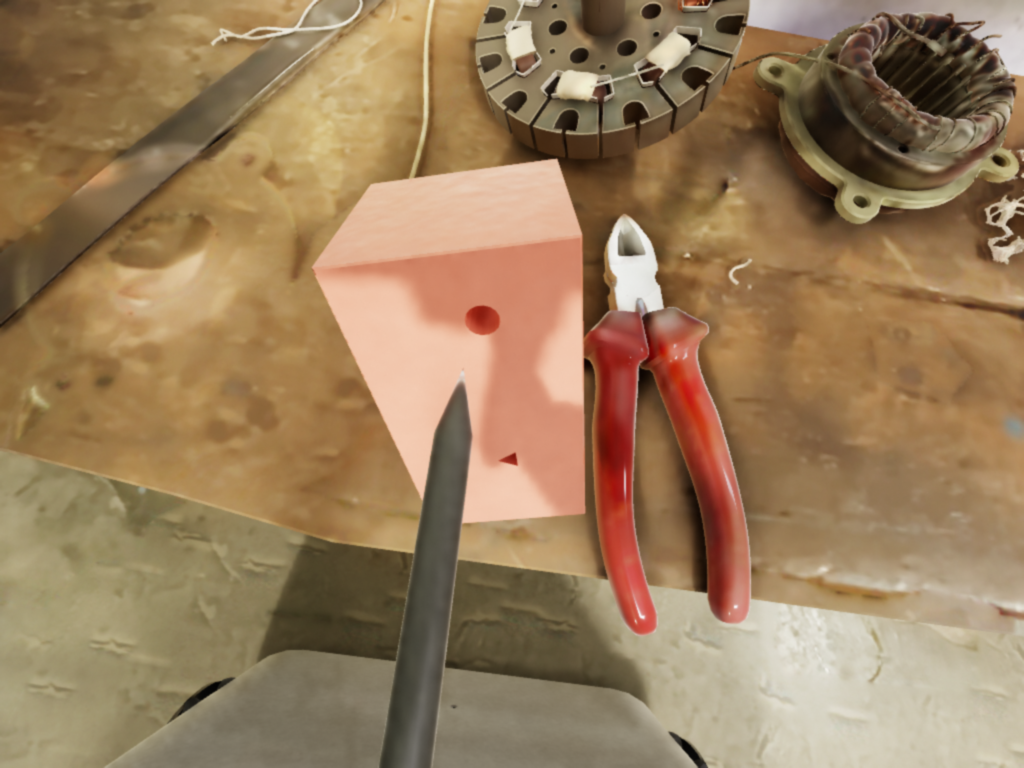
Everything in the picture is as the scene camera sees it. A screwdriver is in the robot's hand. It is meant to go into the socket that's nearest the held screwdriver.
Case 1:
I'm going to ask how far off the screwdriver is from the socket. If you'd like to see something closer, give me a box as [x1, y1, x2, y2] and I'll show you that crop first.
[300, 260, 630, 590]
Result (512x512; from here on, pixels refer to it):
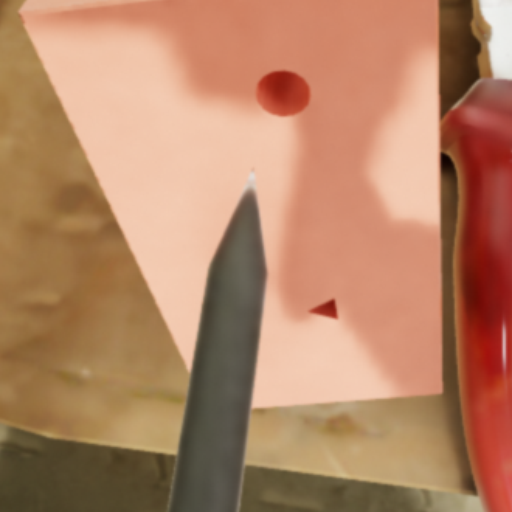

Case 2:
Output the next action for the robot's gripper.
Tilt the screwdriver's tail end 2.2 degrees right and 21.5 degrees closer to the camera, pivoting on its leading end. Shift the screwdriver 2.7 mm right and 0.8 mm farther from the camera. Then push it straight in.

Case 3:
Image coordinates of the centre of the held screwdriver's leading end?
(253, 166)

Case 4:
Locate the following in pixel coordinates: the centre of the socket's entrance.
(283, 94)

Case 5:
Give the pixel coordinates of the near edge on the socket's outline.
(285, 70)

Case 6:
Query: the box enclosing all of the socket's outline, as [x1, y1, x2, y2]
[256, 70, 310, 116]

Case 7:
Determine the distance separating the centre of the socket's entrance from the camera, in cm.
8.4 cm

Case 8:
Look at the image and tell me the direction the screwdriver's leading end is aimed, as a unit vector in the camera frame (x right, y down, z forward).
[0.07, -0.89, 0.45]

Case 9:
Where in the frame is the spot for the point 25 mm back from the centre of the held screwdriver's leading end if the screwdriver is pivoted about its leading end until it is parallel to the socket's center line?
(231, 369)

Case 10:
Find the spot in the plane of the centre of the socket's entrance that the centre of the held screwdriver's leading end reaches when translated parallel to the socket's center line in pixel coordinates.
(262, 86)

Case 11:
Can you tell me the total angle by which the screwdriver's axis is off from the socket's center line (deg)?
21.6 degrees
